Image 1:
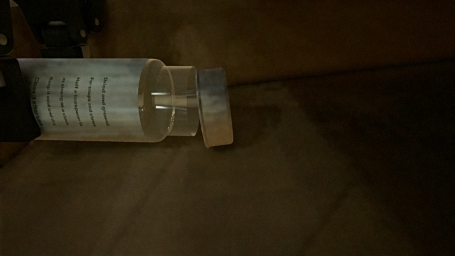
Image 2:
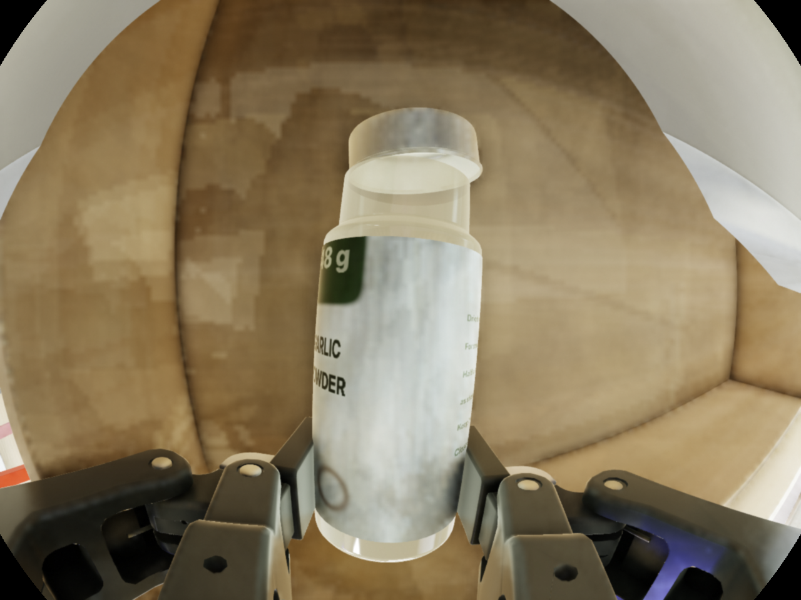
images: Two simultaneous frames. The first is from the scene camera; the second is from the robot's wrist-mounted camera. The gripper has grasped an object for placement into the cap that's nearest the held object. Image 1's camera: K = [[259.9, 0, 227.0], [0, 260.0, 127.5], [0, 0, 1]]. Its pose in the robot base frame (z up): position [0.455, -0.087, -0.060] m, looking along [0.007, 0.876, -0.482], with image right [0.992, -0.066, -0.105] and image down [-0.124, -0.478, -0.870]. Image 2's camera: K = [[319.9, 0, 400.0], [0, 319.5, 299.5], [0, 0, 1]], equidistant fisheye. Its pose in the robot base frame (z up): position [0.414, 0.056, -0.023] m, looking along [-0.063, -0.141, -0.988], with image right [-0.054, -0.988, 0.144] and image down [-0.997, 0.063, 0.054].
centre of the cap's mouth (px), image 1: (202, 109)
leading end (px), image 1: (194, 101)
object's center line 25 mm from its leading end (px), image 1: (147, 101)
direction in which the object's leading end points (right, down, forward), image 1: [1.00, 0.02, -0.07]
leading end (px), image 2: (407, 184)
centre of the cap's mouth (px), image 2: (415, 176)
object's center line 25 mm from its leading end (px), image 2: (401, 270)
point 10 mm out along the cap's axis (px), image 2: (417, 207)
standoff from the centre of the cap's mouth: 3.8 mm
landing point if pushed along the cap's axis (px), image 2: (406, 172)
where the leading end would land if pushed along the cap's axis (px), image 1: (201, 100)
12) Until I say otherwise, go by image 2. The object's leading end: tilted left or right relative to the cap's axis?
right
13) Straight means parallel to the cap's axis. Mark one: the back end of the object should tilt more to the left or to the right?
right
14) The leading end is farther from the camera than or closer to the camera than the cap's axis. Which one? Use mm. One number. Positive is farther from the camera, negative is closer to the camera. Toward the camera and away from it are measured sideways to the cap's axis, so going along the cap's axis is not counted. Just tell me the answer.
-4.0
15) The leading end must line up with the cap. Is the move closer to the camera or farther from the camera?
farther
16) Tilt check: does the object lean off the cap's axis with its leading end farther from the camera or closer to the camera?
farther
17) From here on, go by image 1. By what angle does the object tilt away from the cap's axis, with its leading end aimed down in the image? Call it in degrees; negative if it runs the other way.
8
